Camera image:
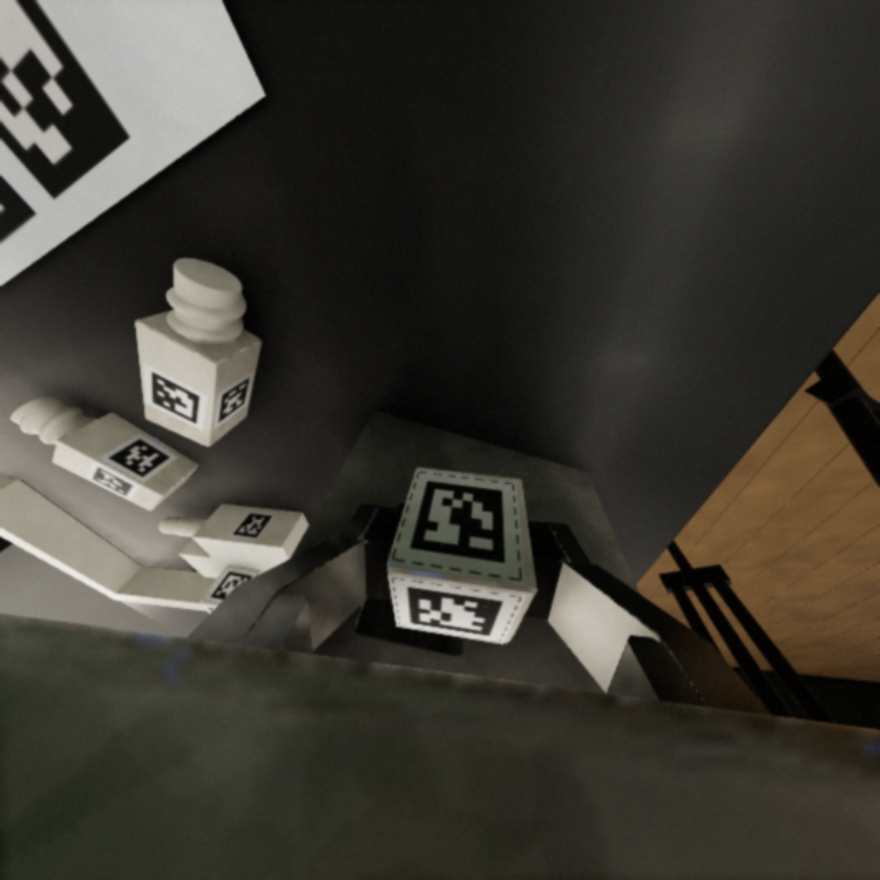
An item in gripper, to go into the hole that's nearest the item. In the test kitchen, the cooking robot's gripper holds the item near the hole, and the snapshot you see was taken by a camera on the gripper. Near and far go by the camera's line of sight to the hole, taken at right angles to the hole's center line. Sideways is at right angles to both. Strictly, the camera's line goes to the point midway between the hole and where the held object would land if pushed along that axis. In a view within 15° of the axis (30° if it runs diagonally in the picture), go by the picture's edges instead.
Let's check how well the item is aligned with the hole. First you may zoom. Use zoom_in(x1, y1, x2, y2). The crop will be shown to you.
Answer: zoom_in(360, 480, 620, 740)
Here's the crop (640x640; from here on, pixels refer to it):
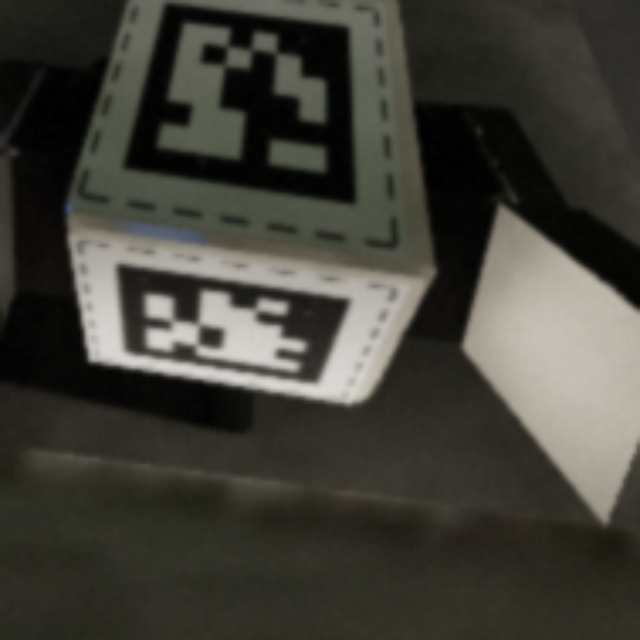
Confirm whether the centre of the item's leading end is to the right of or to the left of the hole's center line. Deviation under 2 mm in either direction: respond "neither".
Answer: Right
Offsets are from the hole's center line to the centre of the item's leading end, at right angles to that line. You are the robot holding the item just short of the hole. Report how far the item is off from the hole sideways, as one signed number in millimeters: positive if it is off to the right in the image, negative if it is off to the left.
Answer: +8 mm
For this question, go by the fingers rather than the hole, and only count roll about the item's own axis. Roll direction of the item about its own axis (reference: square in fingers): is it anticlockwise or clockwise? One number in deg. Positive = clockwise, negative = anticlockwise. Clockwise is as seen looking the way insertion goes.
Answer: 2
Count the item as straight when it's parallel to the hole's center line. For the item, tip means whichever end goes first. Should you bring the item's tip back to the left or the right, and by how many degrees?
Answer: The left, 13°
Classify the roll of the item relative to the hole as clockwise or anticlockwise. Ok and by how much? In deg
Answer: Clockwise, 1°
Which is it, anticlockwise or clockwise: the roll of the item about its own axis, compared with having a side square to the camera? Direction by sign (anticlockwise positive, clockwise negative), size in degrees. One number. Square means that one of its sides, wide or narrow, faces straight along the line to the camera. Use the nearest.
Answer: 3
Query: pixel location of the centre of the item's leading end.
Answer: [237, 241]
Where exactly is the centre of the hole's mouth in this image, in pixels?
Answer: [143, 262]
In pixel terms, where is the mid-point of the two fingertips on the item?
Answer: [244, 129]
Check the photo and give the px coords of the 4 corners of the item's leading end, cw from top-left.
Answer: [140, 118], [354, 146], [370, 410], [84, 363]
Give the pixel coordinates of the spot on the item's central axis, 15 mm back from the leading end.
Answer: [246, 173]
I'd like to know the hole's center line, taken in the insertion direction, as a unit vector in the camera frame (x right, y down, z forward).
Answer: [-0.26, 0.74, 0.62]
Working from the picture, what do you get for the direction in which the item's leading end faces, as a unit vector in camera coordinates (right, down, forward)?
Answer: [-0.03, 0.79, 0.61]
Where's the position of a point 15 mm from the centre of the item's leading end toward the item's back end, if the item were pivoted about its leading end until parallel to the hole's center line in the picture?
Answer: [278, 181]
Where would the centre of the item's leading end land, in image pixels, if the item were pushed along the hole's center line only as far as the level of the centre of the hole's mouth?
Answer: [210, 278]
